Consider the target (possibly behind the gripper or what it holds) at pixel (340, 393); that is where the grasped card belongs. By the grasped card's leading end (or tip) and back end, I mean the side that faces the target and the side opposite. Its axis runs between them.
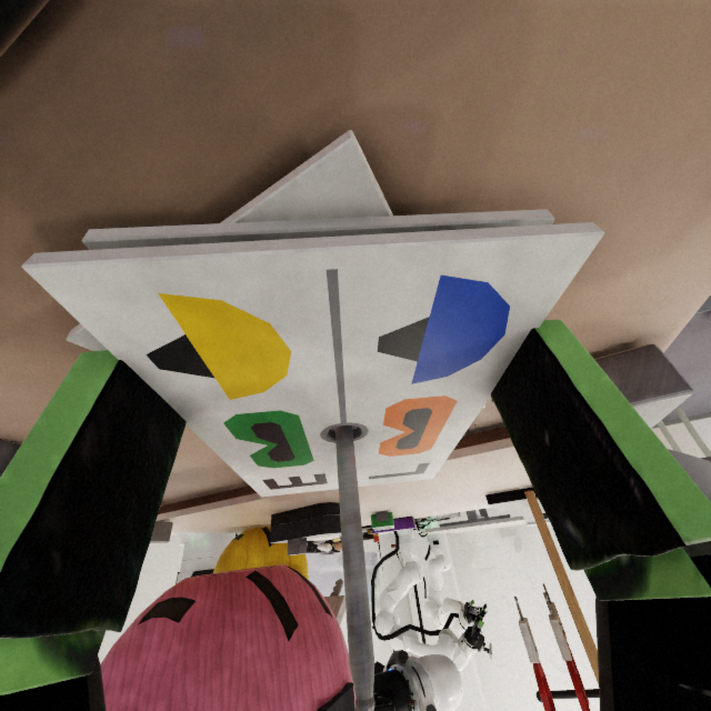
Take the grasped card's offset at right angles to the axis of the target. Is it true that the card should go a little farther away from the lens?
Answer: Yes

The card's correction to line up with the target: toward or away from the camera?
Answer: Away

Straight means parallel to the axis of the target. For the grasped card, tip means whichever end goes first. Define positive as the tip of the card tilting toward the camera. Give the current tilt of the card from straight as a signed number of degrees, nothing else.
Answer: -4

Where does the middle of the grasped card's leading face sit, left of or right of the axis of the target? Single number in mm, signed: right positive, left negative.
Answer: 0.1
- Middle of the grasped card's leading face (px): (343, 422)
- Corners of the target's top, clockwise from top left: (74, 238), (560, 216), (421, 440), (264, 455)
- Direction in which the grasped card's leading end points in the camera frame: [-0.10, -0.78, 0.62]
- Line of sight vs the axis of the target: 63°
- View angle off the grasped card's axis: 64°
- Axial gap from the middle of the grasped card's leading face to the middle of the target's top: 10.7 mm
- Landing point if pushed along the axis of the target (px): (340, 388)
